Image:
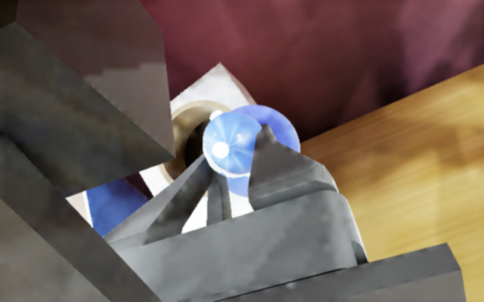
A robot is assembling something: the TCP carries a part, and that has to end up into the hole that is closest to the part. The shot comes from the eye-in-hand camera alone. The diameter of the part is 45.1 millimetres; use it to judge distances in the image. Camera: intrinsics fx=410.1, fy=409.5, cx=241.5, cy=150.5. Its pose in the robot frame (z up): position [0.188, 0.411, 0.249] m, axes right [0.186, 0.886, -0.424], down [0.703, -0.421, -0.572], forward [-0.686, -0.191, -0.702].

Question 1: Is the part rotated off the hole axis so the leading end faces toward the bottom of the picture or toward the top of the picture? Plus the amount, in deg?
Up, 4°

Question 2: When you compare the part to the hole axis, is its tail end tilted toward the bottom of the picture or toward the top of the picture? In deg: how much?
Down, 4°

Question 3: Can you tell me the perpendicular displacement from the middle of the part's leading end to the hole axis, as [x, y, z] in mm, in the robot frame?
[-13.3, -27.5, 8.6]

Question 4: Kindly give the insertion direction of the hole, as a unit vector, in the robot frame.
[-0.54, 0.00, -0.84]

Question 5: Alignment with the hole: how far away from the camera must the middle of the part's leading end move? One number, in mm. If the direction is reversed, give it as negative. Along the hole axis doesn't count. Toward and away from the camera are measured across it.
30.9

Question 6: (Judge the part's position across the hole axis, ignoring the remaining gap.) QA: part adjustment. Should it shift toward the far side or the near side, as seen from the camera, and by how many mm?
Far side, 30.9 mm
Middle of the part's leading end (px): (254, 151)
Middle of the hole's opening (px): (200, 148)
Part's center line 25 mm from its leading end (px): (241, 150)
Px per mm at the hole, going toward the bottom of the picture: 1.9
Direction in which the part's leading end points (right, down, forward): [0.26, 0.03, 0.97]
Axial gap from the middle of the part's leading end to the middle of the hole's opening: 9.1 mm
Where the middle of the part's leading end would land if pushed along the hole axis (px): (258, 153)
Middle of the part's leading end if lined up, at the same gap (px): (194, 146)
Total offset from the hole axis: 31.8 mm
